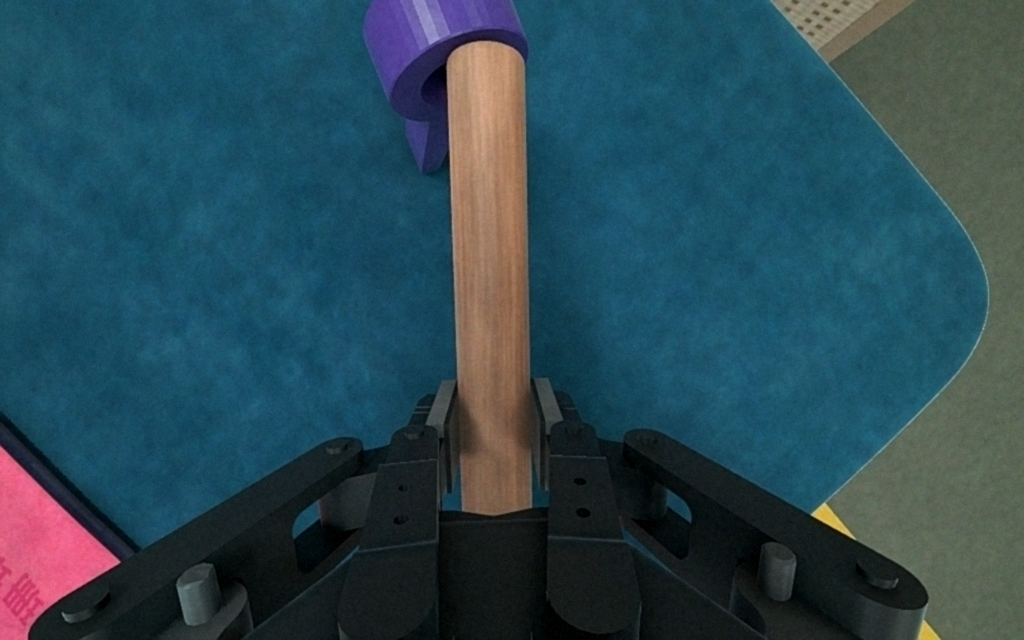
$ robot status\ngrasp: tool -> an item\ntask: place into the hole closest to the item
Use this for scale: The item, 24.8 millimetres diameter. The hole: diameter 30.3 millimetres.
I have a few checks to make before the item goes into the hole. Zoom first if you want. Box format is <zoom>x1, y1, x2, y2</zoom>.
<zoom>320, 0, 710, 390</zoom>
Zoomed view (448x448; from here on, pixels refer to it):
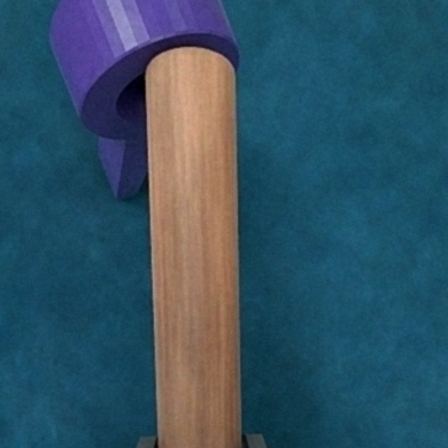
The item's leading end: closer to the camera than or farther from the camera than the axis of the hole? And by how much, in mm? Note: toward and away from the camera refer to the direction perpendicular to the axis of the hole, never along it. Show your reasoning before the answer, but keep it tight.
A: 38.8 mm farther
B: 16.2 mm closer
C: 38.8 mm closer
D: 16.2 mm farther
Leading end at (190, 67), hole at (161, 93)
Gap along the axis ≈ 4.8 mm
Pushed straight in, it lands at (184, 50)
Its miss has a component of 29.4 px closer to the camera
Scale that way ≈ 1.81 px/mm
Offset = 29.4 / 1.81 = 16.2 mm
Answer: B
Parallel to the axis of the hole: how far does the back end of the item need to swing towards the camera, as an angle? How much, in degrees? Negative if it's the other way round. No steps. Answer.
0
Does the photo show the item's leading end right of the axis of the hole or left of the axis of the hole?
Right
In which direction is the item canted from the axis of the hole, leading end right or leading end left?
Right
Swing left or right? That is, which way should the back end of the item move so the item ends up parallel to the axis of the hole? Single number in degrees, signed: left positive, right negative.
-20
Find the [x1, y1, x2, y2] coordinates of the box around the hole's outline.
[115, 60, 206, 122]
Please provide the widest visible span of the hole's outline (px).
98
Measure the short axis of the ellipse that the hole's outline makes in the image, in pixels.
49
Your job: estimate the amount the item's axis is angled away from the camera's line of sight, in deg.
64
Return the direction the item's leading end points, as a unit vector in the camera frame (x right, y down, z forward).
[-0.02, -0.99, -0.10]
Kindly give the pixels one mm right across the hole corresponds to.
3.2
